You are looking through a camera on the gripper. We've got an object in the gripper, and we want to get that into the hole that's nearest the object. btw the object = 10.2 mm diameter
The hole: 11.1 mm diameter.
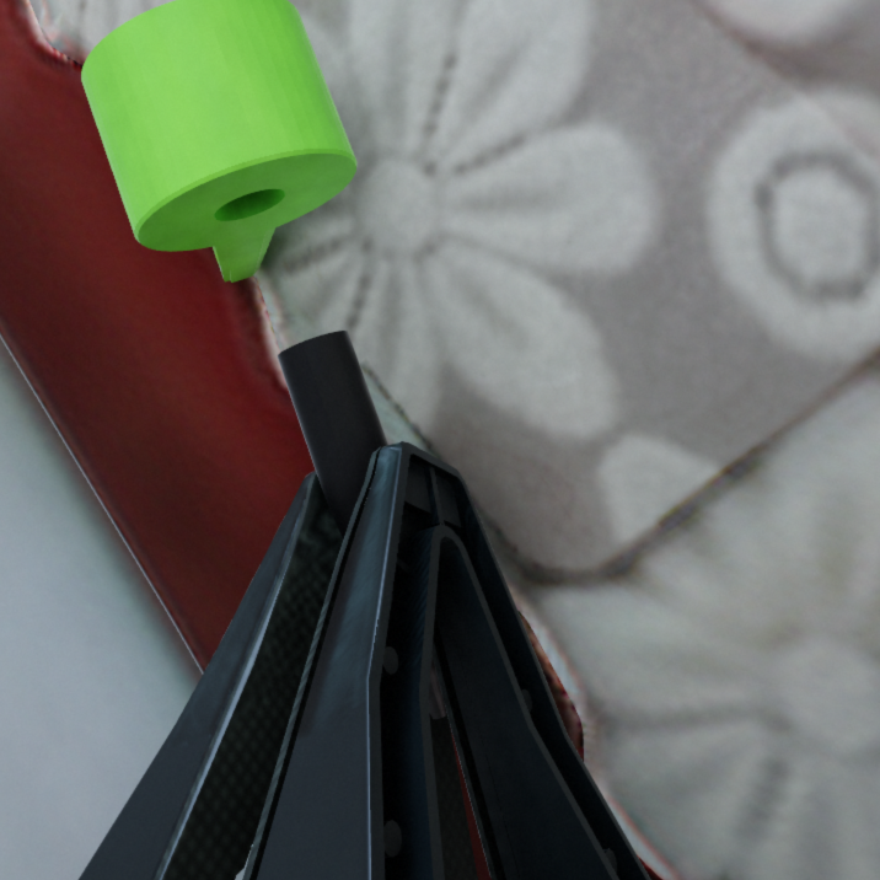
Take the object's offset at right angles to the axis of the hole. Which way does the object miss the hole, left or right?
right
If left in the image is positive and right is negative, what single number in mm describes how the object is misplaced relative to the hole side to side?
-2 mm
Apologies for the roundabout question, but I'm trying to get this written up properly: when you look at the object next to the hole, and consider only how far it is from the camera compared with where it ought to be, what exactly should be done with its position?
Move it farther from the camera
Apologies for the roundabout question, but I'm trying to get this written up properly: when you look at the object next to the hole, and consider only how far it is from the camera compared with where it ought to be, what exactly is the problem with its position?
It's too close to the camera
